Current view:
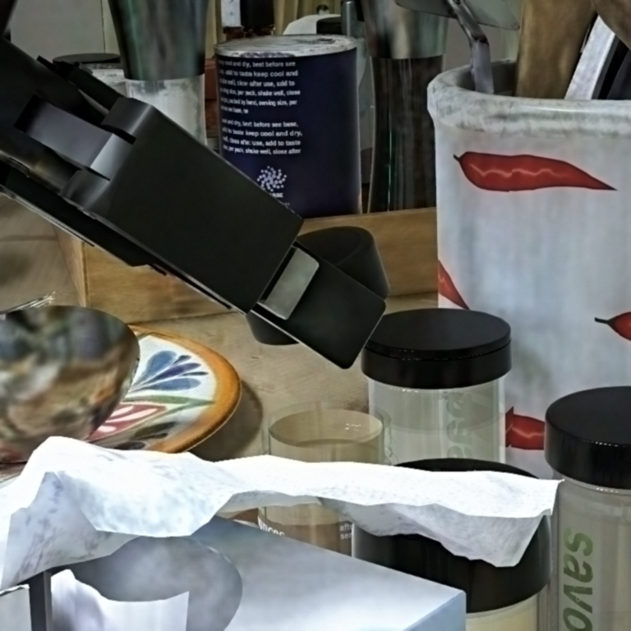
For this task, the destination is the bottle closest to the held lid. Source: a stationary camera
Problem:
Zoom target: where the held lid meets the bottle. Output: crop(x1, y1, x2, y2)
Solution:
crop(200, 260, 440, 500)
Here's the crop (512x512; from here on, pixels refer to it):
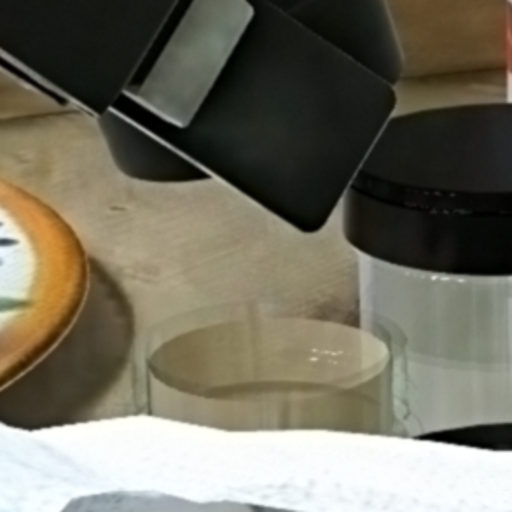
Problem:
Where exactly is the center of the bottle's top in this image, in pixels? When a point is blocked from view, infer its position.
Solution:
(268,344)
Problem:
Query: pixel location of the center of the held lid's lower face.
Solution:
(258,107)
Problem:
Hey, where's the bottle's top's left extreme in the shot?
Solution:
(128,349)
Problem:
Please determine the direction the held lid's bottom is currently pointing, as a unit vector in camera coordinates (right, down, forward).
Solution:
[0.33, 0.87, 0.36]
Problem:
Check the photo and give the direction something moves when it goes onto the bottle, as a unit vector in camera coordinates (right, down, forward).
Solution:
[0.04, 0.96, 0.28]
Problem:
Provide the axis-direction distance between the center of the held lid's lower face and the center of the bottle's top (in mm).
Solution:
33
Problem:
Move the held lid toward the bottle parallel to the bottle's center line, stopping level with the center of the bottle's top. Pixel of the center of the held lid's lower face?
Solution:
(267,344)
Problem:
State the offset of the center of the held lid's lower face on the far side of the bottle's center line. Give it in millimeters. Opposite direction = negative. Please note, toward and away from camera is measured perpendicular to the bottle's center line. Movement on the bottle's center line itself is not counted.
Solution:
0
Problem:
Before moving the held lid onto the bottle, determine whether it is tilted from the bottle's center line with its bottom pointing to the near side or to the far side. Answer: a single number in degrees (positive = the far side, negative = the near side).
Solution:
6
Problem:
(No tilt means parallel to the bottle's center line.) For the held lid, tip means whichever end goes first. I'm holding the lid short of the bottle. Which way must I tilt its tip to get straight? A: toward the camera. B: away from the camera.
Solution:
A
